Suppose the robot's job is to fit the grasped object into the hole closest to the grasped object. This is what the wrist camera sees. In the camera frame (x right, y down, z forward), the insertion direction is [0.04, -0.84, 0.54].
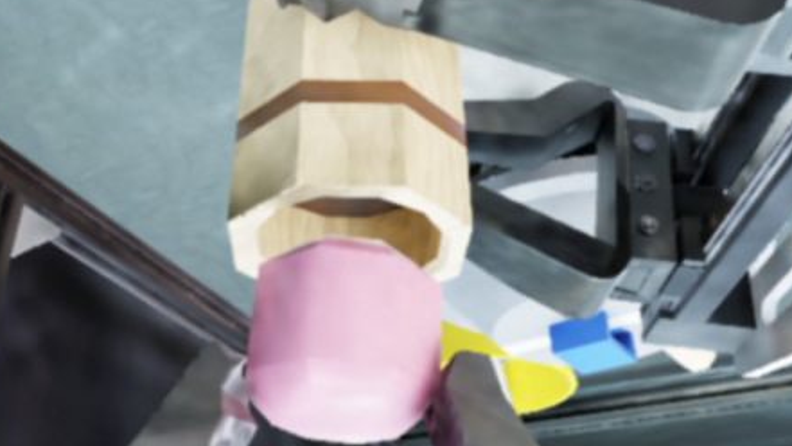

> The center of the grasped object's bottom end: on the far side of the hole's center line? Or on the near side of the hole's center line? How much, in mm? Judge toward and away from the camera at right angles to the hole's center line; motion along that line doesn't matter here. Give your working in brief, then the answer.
Leading end at (348, 264), hole at (347, 250)
Gap along the axis ≈ 12.7 mm
Pushed straight in, it lands at (349, 194)
Its miss has a component of 55.7 px to the near side
Scale that way ≈ 3.03 px/mm
Offset = 55.7 / 3.03 = 18.4 mm
Final answer: 18.4 mm to the near side

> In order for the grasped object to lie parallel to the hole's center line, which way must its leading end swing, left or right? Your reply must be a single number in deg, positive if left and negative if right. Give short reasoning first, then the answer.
Leading end at (348, 264)
20 mm back along its center line: (339, 390)
If it were straight, that would be at (347, 388)
The difference has a component of 8.5 px left
At about 7.03 px/mm, that's 8.5 / 7.03 = 1.2 mm
Its back end leans asin(1.2 / 20) = 3° that way, so its leading end points right
Final answer: 3

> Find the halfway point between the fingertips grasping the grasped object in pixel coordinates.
(345, 358)
